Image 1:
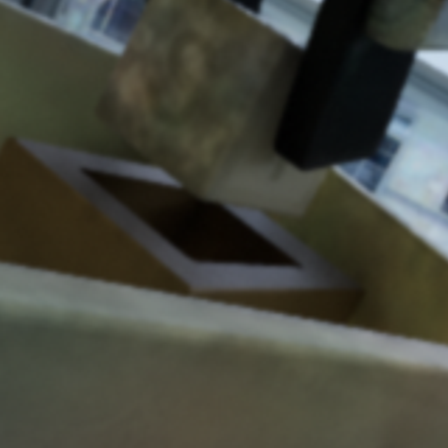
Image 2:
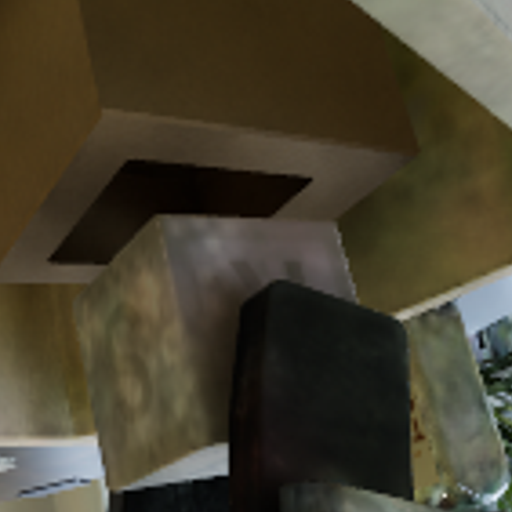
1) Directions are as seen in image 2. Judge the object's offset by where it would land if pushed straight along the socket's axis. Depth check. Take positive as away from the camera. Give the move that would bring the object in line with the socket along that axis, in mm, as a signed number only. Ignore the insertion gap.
+3.7
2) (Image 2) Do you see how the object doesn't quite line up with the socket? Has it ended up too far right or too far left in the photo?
It's ended up too far right.
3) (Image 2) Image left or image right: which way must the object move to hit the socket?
Image left
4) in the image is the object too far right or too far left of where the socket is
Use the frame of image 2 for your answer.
too far right
